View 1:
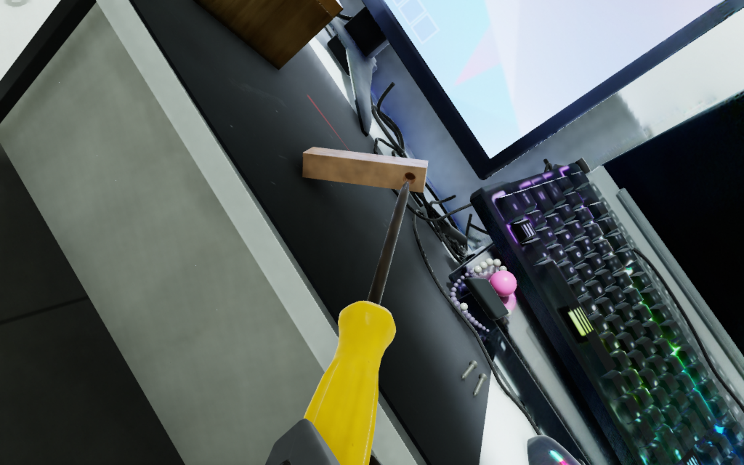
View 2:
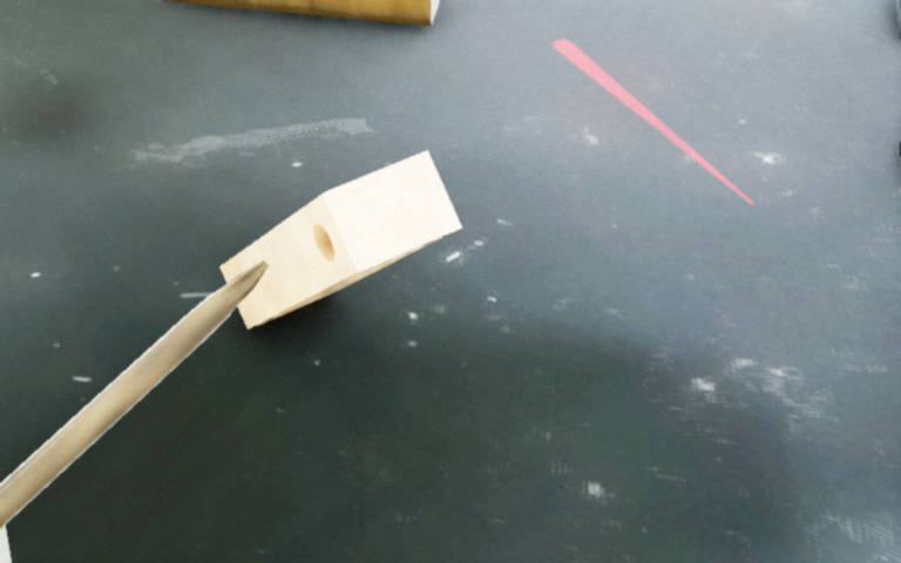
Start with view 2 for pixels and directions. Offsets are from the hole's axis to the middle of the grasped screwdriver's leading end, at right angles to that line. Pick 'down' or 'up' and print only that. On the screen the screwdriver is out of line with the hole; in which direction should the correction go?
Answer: down
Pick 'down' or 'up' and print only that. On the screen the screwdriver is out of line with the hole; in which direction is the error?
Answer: up
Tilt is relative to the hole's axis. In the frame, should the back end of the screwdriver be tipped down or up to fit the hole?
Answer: up
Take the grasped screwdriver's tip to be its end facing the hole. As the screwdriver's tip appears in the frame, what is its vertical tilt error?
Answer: Tip tilted up
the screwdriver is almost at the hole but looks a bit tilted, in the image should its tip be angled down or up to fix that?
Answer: its tip should be angled down.
